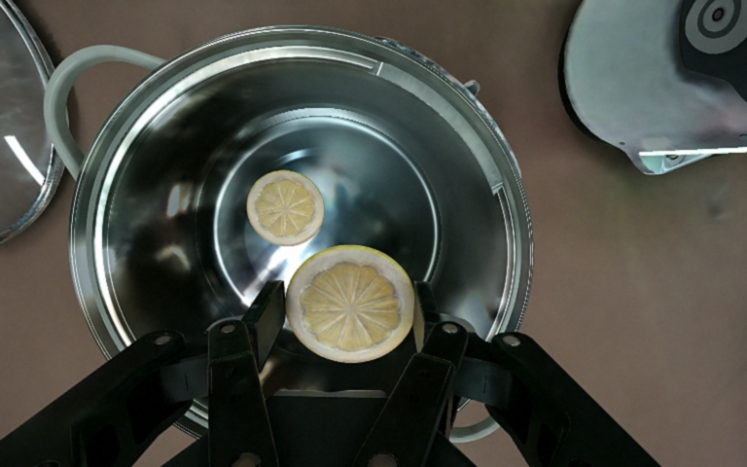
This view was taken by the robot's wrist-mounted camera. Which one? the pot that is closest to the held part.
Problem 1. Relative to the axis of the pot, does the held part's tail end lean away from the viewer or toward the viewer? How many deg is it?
5° away

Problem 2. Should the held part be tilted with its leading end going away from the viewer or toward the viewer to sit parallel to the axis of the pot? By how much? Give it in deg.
5° away

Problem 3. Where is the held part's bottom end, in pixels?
(351, 304)

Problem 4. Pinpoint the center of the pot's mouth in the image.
(311, 272)

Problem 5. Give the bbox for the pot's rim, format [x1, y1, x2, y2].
[110, 65, 501, 432]

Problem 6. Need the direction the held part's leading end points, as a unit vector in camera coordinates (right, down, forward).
[-0.01, -0.31, 0.95]

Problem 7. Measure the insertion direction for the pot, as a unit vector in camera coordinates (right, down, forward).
[-0.04, -0.23, 0.97]

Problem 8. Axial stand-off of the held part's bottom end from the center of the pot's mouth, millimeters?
35.6 mm

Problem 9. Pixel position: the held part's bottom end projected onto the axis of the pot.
(300, 297)

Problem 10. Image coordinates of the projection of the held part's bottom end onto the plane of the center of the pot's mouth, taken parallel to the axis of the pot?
(352, 277)
